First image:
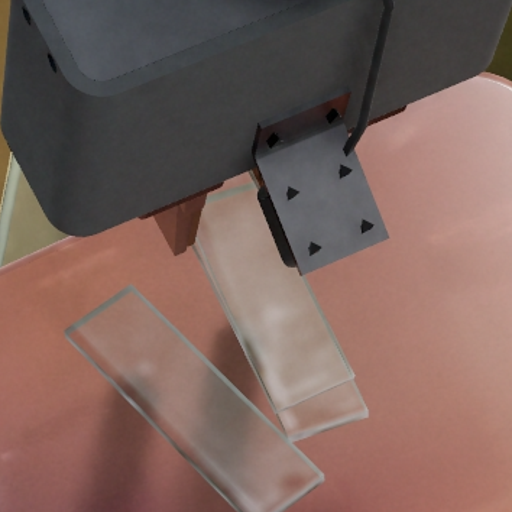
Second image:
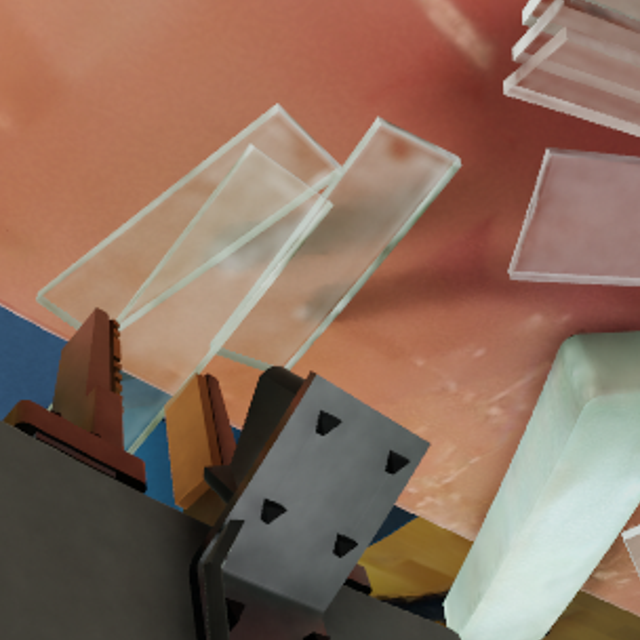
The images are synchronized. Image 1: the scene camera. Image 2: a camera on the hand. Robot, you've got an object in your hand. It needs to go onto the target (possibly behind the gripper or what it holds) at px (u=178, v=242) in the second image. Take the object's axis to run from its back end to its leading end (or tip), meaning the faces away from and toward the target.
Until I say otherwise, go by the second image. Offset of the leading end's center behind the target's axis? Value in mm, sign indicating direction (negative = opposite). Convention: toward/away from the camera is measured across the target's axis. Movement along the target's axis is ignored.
7.9

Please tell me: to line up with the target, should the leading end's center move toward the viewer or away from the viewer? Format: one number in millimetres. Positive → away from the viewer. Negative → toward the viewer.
-7.9

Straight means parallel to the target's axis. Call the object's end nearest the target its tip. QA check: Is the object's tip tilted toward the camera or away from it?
The tip is tilted 18.8° away from the camera.

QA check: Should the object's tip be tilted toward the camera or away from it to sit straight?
The tip should be tilted 18.8° toward the camera.

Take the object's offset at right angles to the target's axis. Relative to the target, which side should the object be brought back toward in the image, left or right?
Left

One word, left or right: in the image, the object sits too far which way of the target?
right

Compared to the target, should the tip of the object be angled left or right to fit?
Right.

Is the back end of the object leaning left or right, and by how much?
Right, 10.7°

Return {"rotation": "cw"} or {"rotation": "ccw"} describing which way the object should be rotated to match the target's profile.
{"rotation": "cw"}

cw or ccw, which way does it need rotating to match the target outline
cw

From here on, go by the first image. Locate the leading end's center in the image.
(245, 258)

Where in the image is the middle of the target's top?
(272, 304)

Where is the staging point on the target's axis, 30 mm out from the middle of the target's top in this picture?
(268, 245)

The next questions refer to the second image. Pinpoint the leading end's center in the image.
(178, 316)

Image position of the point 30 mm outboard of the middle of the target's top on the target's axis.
(175, 322)

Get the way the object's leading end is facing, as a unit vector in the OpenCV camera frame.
[-0.16, -0.33, 0.93]

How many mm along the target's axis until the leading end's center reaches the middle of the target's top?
20.2 mm

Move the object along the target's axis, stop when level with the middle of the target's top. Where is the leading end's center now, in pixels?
(180, 264)

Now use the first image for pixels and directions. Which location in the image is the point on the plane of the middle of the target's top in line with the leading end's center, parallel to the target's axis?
(248, 297)
